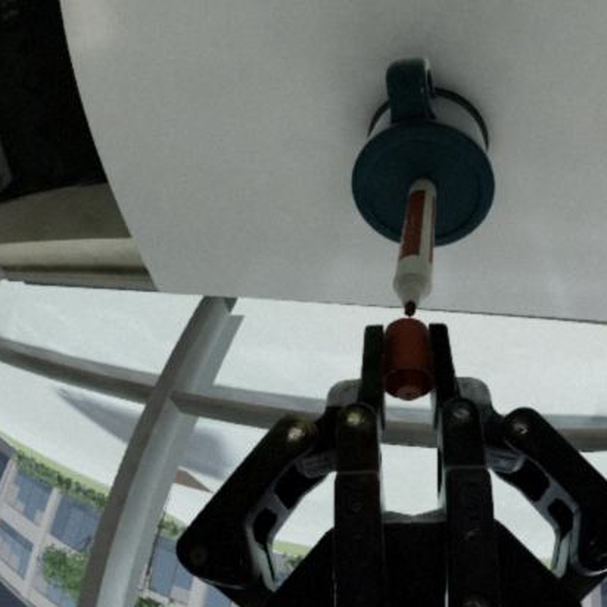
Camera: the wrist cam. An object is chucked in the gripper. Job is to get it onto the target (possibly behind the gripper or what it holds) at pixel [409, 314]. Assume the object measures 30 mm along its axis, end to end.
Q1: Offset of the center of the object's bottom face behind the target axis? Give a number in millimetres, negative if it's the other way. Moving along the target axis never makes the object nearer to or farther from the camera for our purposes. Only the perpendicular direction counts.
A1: 1.5
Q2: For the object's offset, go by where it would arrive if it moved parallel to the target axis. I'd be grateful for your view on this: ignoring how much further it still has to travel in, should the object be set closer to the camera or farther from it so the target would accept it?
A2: closer
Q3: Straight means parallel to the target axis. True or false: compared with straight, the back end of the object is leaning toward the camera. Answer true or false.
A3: true
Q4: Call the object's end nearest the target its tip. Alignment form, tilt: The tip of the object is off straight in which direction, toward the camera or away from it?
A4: The tip is off straight by 5° away from the camera.
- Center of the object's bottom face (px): x=406, y=333
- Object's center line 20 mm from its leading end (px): x=407, y=371
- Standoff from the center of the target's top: 9.8 mm
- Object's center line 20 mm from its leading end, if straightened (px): x=402, y=374
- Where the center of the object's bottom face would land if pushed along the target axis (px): x=408, y=316
